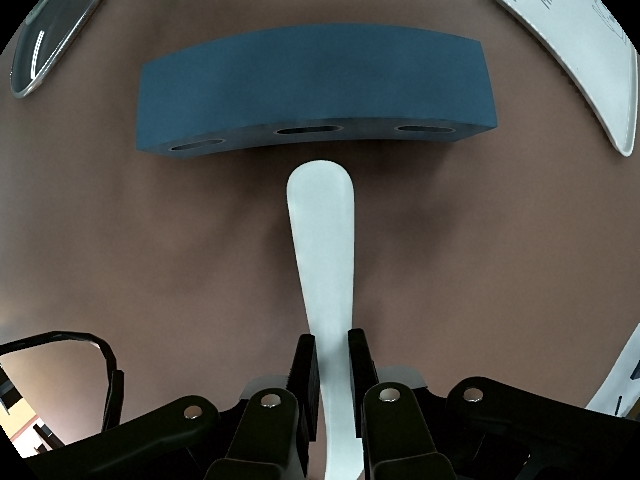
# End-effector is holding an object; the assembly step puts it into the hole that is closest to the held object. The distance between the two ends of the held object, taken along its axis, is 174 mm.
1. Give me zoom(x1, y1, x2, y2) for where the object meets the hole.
zoom(160, 70, 520, 430)
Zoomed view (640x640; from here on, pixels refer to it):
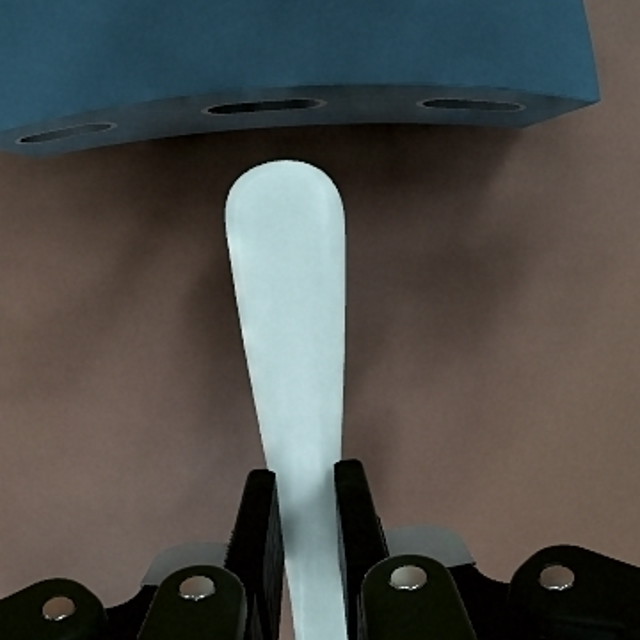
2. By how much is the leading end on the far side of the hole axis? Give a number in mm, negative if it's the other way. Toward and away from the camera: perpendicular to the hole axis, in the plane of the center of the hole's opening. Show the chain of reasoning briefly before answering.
Leading end at [279, 161], hole at [263, 106]
Gap along the axis ≈ 14.3 mm
Pushed straight in, it lands at [275, 95]
Its miss has a component of 10.0 px to the near side
Scale that way ≈ 1.15 px/mm
Offset = 10.0 / 1.15 = 8.7 mm
Answer: -8.7
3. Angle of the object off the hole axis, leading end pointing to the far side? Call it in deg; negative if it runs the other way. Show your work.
Leading end at [279, 161]
50 mm back along its center line: [298, 403]
If it were straight, that would be at [293, 391]
The difference has a component of 15.9 px to the near side
At about 1.78 px/mm, that's 15.9 / 1.78 = 8.9 mm
Its rear end leans asin(8.9 / 50) = 10° that way, so its leading end points to the far side
Answer: 10
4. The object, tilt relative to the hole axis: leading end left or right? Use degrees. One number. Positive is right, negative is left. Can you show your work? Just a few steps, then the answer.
Leading end at [279, 161]
50 mm back along its center line: [298, 403]
If it were straight, that would be at [293, 391]
The difference has a component of 3.9 px right
At about 4.67 px/mm, that's 3.9 / 4.67 = 0.8 mm
Its rear end leans asin(0.8 / 50) = 1° that way, so its leading end points left
Answer: -1
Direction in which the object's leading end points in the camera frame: [-0.08, -1.00, 0.00]
